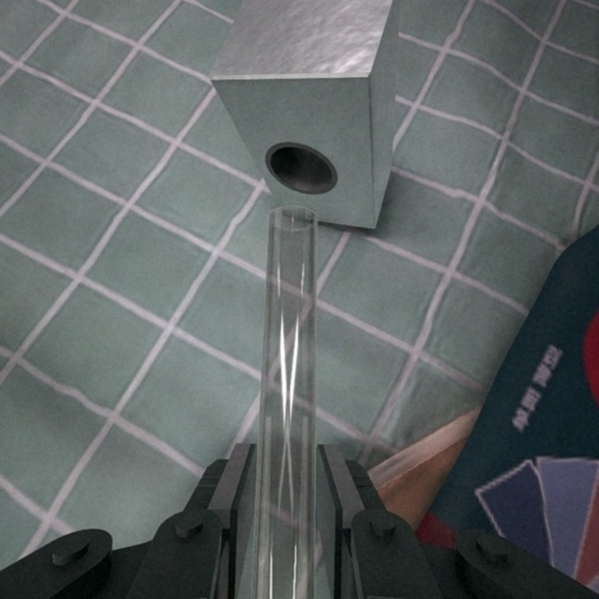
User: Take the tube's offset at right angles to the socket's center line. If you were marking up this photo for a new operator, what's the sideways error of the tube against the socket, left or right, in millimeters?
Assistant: Right, 3 mm
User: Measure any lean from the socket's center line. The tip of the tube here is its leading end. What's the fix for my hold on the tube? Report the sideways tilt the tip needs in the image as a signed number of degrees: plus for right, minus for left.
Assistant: 15.6°
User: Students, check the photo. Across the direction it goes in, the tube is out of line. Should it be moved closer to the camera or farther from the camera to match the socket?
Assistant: Closer
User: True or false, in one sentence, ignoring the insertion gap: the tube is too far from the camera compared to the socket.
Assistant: True, it is too far from the camera.
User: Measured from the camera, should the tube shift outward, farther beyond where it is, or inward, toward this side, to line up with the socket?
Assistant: Inward
